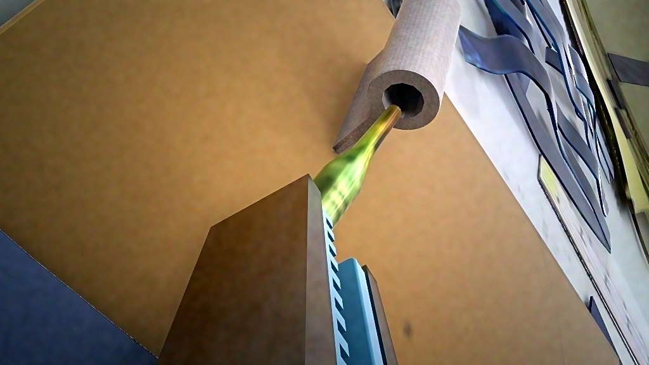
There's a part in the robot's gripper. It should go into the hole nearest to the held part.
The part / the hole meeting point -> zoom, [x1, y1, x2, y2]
[290, 70, 450, 230]
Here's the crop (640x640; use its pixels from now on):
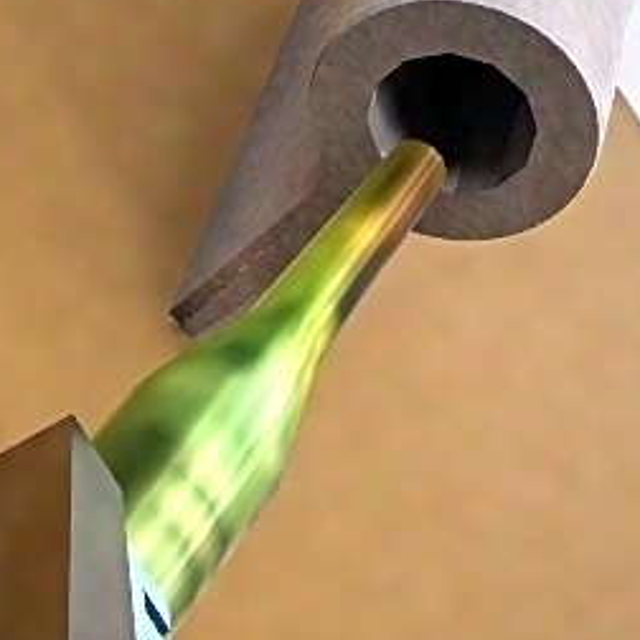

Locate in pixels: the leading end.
(417, 166)

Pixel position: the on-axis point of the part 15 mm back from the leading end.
(298, 318)

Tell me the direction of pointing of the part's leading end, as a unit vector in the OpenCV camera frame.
[0.46, -0.57, 0.68]

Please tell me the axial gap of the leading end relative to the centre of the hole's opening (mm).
3

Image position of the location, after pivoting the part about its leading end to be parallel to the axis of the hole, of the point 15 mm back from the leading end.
(357, 349)

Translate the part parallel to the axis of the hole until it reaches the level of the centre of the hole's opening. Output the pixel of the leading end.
(426, 137)

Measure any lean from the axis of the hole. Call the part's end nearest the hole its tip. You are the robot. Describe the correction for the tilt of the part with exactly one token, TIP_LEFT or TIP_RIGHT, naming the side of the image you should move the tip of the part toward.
TIP_LEFT

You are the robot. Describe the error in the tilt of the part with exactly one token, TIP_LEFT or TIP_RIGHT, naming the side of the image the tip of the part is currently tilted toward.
TIP_RIGHT

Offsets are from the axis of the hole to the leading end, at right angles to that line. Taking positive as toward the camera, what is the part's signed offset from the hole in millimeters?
-1 mm

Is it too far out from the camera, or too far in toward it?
Too far out from the camera, 1 mm.

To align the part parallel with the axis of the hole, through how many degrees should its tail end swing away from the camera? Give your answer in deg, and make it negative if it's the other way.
+2

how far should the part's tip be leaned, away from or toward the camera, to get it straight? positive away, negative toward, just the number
-2°
